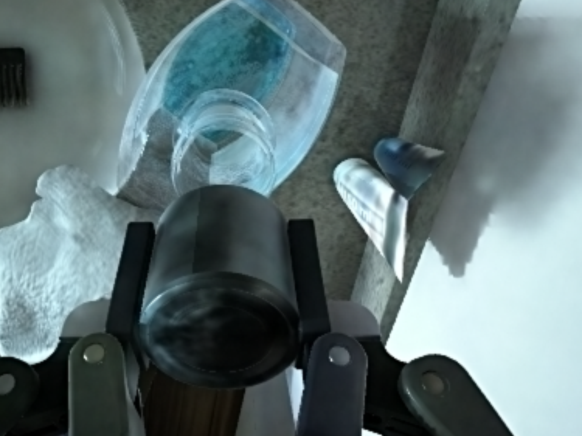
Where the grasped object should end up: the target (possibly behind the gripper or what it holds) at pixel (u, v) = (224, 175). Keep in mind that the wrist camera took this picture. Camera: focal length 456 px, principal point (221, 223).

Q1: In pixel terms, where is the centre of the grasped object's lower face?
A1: (223, 240)
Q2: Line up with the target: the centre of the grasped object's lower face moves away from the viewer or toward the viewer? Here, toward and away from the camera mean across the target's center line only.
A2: Toward
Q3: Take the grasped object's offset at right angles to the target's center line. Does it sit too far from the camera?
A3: Yes.
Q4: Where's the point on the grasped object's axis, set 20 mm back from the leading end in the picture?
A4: (221, 282)
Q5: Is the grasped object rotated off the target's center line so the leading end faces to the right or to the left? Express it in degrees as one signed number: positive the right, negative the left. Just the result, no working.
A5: 1
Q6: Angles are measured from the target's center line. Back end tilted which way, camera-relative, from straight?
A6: Away from the camera.
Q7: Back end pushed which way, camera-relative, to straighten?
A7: Toward the camera.
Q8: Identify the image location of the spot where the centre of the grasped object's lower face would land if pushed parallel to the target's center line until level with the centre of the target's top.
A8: (223, 222)
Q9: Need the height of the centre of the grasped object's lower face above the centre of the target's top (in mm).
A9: 14
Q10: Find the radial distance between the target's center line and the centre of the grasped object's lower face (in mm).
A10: 17
